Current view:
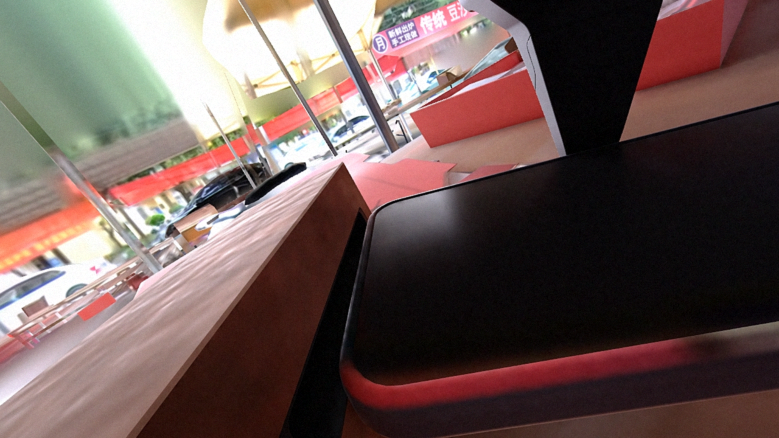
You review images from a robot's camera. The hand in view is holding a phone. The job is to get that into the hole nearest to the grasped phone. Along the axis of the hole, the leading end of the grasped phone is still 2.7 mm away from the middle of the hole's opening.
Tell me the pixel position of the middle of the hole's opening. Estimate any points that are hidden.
x=351, y=287
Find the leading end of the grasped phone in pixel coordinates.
x=361, y=279
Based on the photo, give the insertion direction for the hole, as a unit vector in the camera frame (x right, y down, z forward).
[-0.89, 0.40, 0.21]
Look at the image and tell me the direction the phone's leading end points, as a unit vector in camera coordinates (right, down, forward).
[-0.96, 0.24, 0.14]
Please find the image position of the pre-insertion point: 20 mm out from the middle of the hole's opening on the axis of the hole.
x=421, y=259
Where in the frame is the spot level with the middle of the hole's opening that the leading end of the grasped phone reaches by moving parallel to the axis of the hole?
x=352, y=283
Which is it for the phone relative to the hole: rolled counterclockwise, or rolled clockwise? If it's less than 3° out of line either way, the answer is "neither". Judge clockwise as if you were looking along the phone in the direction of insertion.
neither
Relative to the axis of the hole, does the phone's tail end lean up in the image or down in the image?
Down
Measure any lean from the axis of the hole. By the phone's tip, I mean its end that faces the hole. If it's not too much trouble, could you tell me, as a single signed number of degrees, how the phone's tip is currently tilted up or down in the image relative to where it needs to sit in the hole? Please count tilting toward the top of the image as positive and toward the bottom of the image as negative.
+9.2°
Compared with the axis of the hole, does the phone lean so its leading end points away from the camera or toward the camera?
Toward
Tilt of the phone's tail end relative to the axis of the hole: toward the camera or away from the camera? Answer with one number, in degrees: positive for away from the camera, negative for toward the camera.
5.3
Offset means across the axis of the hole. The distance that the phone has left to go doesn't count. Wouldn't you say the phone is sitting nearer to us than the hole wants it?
No
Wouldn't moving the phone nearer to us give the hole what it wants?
Yes
